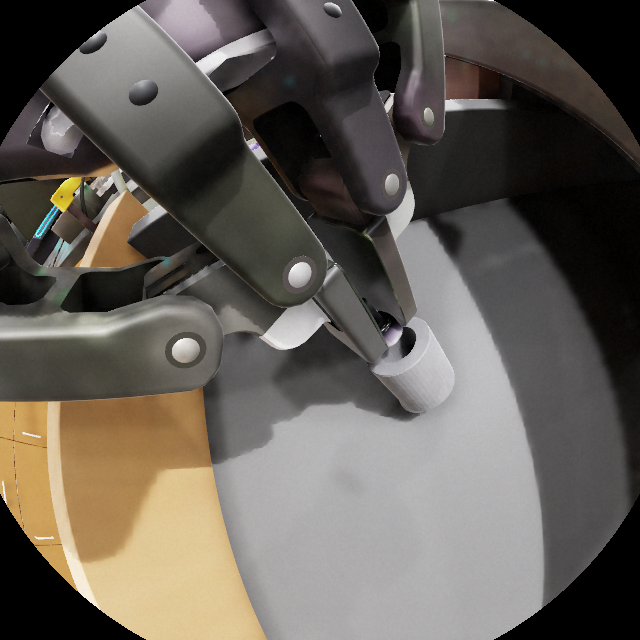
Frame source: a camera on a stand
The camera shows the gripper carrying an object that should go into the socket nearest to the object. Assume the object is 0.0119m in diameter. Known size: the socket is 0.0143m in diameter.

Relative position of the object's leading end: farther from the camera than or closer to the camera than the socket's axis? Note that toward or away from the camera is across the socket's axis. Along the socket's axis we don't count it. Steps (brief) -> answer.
Leading end at (389, 337), socket at (396, 343)
Gap along the axis ≈ 2.5 mm
Pushed straight in, it lands at (393, 341)
Its miss has a component of 3.6 px farther from the camera
Scale that way ≈ 1.98 px/mm
Offset = 3.6 / 1.98 = 1.8 mm
Answer: farther

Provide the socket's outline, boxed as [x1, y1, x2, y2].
[377, 326, 416, 362]

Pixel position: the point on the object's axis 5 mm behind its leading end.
(380, 327)

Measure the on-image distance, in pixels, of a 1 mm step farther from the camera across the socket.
2.0

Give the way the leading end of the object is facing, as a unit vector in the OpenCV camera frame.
[0.69, 0.64, 0.35]

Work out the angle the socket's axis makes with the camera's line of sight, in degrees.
49

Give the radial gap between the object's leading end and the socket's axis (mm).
1.9
